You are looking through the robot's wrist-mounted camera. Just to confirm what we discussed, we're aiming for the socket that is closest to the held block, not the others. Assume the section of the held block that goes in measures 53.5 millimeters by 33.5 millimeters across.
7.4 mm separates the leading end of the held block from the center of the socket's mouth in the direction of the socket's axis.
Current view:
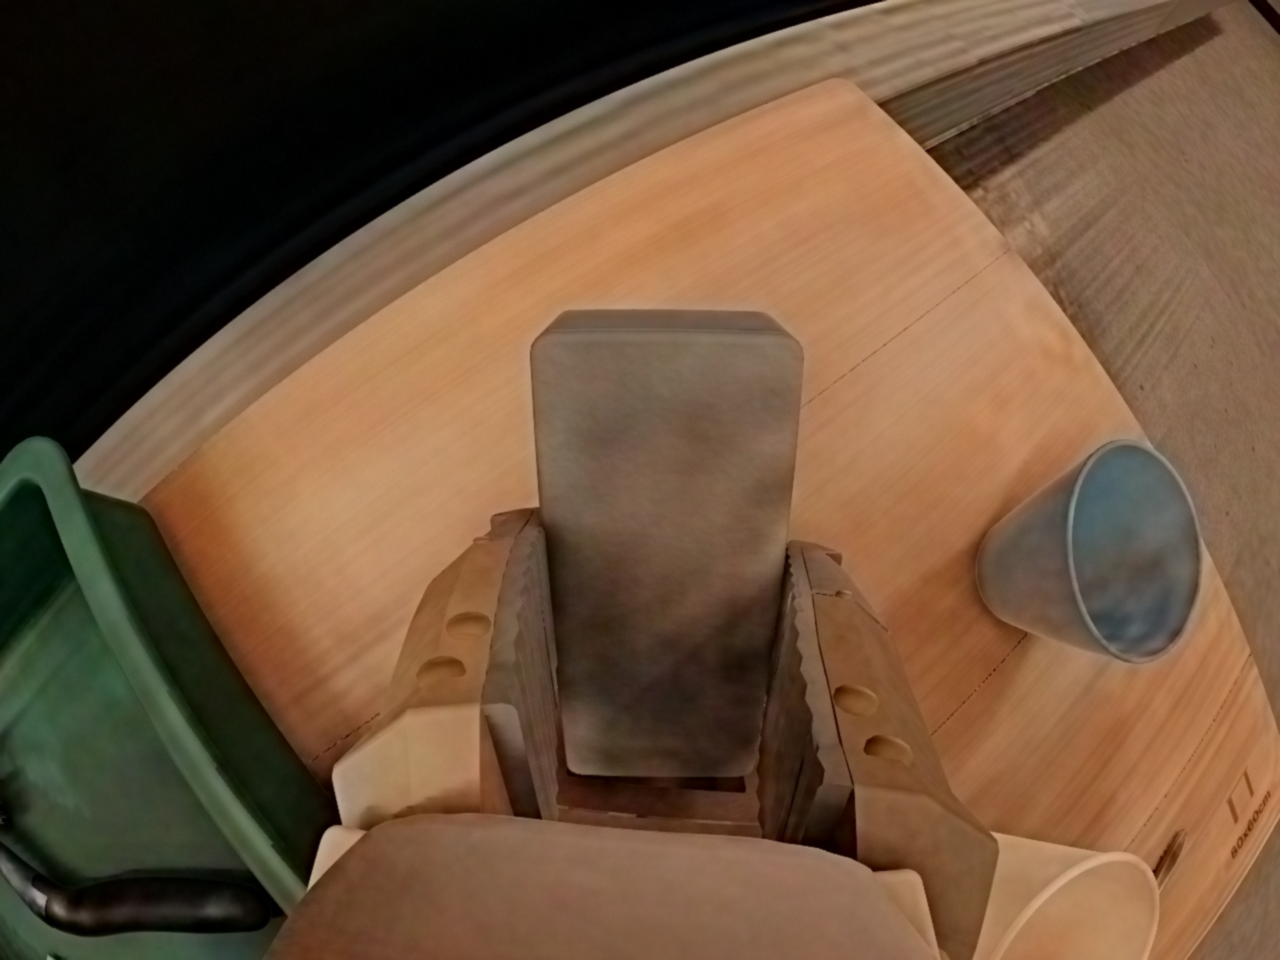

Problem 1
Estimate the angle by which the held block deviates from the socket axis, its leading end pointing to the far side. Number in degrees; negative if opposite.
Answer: 8
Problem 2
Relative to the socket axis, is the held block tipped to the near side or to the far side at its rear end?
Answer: Near side
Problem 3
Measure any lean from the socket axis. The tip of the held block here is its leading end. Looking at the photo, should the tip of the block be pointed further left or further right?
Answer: It should be pointed further left.
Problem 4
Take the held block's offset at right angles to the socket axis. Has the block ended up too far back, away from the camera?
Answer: No
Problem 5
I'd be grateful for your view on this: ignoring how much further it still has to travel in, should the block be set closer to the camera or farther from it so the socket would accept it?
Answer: farther
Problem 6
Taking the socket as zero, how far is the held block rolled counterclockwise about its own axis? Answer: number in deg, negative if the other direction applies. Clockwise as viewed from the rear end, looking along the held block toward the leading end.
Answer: -1
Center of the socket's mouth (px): (656, 748)
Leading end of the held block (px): (660, 737)
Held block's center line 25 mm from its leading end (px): (662, 678)
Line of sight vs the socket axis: 49°
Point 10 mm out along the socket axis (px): (662, 725)
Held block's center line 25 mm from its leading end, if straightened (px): (675, 673)
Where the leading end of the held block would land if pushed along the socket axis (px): (656, 755)
